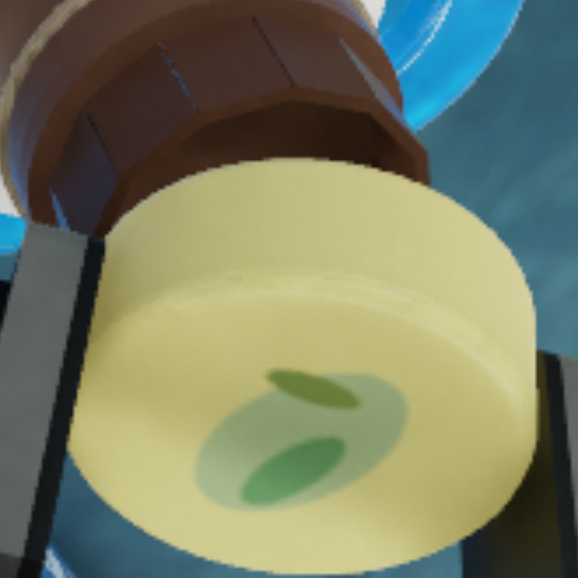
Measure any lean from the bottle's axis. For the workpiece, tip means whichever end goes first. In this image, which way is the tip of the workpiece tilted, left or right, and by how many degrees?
Right, 24 degrees
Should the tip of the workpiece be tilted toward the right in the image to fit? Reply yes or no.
no
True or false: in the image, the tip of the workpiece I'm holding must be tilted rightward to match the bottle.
False
